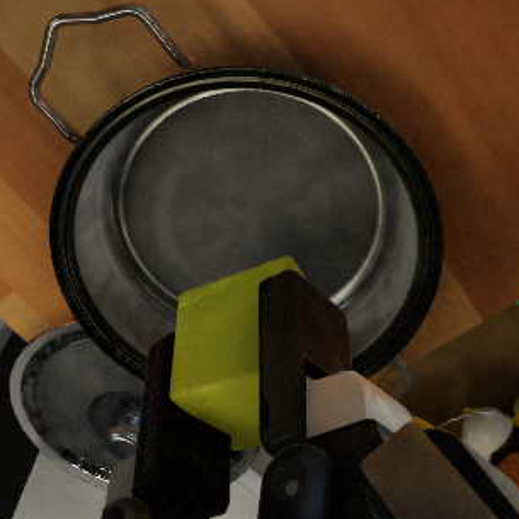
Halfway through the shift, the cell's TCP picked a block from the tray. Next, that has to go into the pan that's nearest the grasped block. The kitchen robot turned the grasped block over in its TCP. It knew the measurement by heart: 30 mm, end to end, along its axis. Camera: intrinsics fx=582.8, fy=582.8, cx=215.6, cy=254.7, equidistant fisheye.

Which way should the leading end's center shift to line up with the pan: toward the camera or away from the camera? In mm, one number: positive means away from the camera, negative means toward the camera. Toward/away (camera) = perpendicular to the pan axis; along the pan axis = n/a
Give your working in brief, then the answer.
Leading end at (260, 308), pan at (242, 268)
Gap along the axis ≈ 7.5 mm
Pushed straight in, it lands at (261, 290)
Its miss has a component of 19.8 px away from the camera
Scale that way ≈ 3.34 px/mm
Offset = 19.8 / 3.34 = 5.9 mm
Answer: -5.9
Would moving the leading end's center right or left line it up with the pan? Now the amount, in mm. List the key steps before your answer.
Leading end at (260, 308), pan at (242, 268)
Gap along the axis ≈ 7.5 mm
Pushed straight in, it lands at (261, 290)
Its miss has a component of 21.6 px right
Scale that way ≈ 4.0 px/mm
Offset = 21.6 / 4.0 = 5.4 mm
Answer: Left, 5.4 mm
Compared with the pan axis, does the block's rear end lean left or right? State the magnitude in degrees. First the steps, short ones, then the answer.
Leading end at (260, 308)
10 mm back along its center line: (260, 341)
If it were straight, that would be at (258, 333)
The difference has a component of 3.8 px right
At about 4.35 px/mm, that's 3.8 / 4.35 = 0.9 mm
Its rear end leans asin(0.9 / 10) = 5° that way, so its leading end points left
Answer: Right, 5°
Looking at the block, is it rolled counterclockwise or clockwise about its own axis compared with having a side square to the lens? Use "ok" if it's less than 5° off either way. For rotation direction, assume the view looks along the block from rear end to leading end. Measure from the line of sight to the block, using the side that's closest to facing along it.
Counterclockwise
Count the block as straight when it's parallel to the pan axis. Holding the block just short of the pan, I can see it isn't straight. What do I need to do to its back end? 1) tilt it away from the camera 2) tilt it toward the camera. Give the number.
2
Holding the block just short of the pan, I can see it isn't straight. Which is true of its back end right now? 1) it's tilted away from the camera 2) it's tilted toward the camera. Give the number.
1
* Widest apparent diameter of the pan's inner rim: 381 px
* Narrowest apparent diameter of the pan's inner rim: 329 px
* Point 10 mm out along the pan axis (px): (239, 291)
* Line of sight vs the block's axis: 51°
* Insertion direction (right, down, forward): [0.11, -0.51, 0.85]
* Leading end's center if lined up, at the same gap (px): (240, 285)
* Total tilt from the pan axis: 15°
